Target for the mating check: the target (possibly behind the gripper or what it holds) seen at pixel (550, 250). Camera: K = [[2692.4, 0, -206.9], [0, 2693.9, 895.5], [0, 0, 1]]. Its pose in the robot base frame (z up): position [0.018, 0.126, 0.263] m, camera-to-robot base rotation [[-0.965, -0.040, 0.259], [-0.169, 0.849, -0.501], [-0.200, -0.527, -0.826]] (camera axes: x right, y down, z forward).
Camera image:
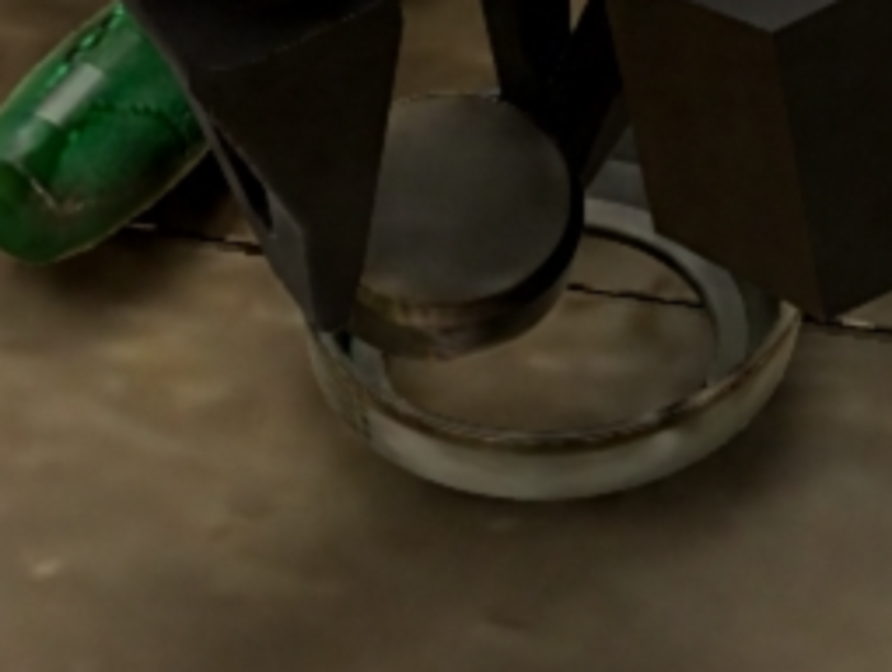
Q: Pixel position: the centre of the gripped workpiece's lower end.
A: [440, 249]
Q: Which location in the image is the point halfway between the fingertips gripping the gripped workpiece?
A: [430, 231]
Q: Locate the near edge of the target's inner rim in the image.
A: [548, 429]
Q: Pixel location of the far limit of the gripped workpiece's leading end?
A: [445, 138]
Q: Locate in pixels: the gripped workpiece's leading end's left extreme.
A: [307, 249]
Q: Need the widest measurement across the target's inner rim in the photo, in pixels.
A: 485
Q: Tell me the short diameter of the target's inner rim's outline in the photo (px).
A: 338
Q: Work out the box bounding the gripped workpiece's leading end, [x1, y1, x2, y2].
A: [307, 138, 575, 365]
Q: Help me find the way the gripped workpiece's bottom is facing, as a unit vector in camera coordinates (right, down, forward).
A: [0.15, 0.33, 0.93]
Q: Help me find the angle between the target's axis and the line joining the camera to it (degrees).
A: 44.9
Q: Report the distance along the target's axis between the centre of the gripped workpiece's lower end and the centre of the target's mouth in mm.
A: 12.8 mm
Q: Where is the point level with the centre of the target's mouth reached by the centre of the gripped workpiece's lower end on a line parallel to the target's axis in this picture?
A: [440, 324]
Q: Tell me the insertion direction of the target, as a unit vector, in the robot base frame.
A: [0.00, 0.00, -1.00]
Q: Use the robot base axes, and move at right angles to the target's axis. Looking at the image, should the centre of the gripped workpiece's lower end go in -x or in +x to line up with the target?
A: -x
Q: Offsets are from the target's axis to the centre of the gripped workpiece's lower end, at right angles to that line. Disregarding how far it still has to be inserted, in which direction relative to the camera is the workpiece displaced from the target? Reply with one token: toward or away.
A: toward
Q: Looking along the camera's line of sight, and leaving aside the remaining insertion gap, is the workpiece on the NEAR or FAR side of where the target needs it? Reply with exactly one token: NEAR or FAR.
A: NEAR
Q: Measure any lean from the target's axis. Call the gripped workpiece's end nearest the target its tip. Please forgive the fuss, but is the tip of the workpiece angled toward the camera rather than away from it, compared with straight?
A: No
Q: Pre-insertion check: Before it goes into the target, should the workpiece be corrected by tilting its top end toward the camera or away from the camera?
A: Its top end should be tilted 12.5° away from the camera.
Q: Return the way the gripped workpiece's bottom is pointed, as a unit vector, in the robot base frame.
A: [0.08, -0.21, -0.97]
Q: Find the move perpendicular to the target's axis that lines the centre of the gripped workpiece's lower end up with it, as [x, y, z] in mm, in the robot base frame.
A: [-12.9, -12.3, 0.0]
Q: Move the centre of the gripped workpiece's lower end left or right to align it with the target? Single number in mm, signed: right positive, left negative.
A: 13.2
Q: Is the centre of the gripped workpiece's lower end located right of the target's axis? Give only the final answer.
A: no
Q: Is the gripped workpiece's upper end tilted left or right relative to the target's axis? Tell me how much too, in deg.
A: 4.3 degrees right
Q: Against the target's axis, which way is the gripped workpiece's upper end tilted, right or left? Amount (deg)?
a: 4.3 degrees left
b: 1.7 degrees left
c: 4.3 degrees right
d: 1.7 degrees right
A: c
